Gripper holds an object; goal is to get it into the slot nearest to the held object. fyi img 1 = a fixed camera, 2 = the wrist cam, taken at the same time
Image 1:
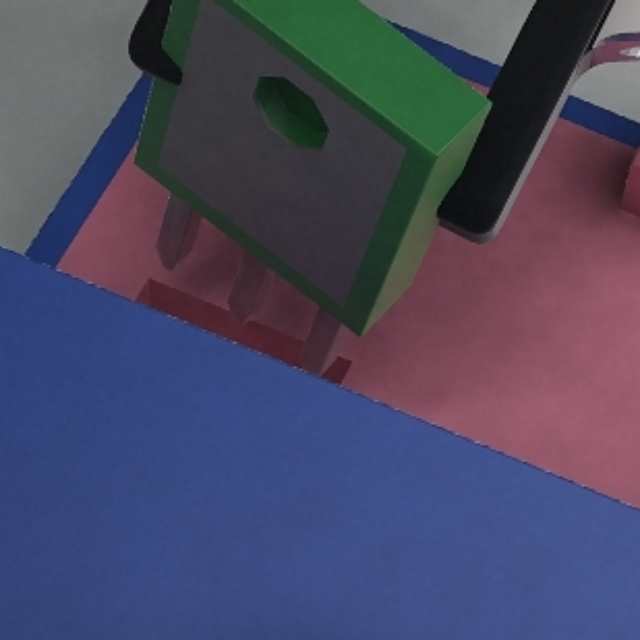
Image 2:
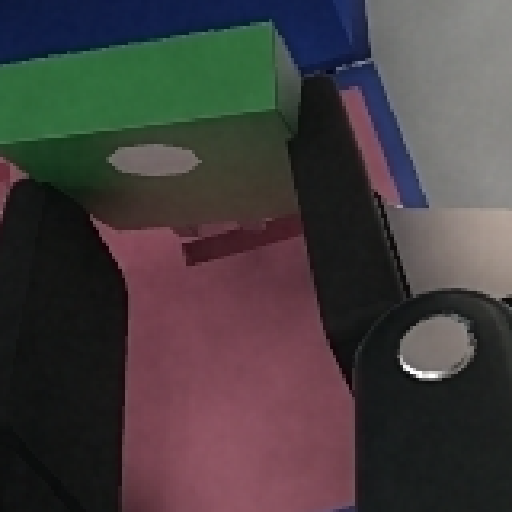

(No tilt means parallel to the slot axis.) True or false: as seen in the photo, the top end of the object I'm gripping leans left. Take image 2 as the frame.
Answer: True

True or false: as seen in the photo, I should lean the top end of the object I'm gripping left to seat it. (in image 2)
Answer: False

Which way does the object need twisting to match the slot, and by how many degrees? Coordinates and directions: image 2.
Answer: Counterclockwise, 13°

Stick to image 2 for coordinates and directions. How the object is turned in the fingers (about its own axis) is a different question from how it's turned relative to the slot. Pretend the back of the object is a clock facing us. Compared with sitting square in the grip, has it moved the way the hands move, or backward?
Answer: It has moved the way the hands move, 13°.

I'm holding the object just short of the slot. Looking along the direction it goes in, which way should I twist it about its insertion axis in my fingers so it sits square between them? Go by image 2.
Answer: Counterclockwise

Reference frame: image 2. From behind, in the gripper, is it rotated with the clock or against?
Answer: with

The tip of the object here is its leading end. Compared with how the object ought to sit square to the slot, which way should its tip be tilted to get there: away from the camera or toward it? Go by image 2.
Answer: Toward it

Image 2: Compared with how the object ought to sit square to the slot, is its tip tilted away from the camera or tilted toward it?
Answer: Away from the camera
